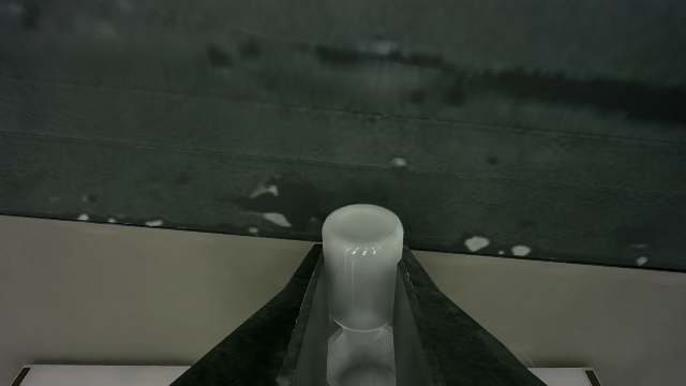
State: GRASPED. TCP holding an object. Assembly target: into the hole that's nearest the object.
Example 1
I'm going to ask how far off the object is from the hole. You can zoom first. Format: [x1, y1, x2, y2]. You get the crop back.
[290, 166, 510, 386]
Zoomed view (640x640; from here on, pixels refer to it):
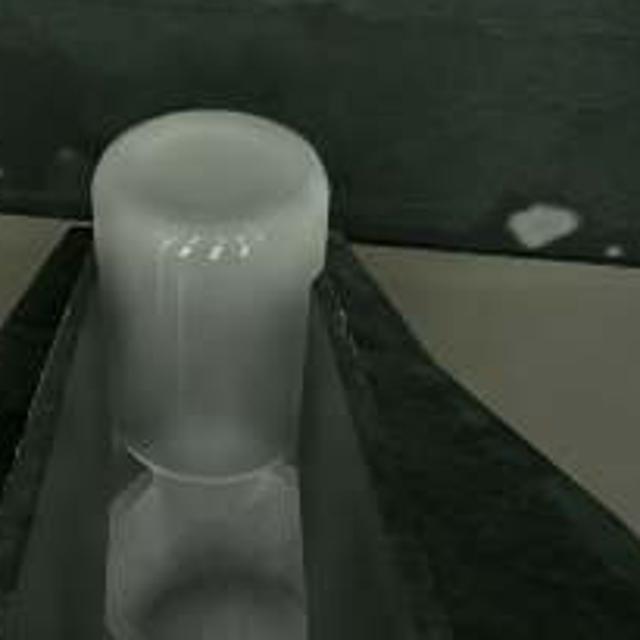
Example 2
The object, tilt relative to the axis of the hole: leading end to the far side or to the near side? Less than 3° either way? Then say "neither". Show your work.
Leading end at x=209, y=473
30 mm back along its center line: x=211, y=253
If it were straight, that would be at x=207, y=279
The difference has a component of 27.5 px to the far side
At about 8.23 px/mm, that's 27.5 / 8.23 = 3.3 mm
Its back end leans asin(3.3 / 30) = 6° that way, so its leading end points to the near side
=> near side
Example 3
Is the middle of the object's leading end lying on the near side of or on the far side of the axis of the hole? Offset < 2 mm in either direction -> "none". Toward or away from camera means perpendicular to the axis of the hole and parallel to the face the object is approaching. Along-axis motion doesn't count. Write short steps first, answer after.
Leading end at x=209, y=473, hole at x=224, y=560
Gap along the axis ≈ 8.3 mm
Pushed straight in, it lands at x=210, y=517
Its miss has a component of 43.4 px to the far side
Scale that way ≈ 8.6 px/mm
Offset = 43.4 / 8.6 = 5.0 mm
=> far side
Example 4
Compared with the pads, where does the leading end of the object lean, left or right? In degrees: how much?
0°
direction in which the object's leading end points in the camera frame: [0.02, 0.85, 0.53]
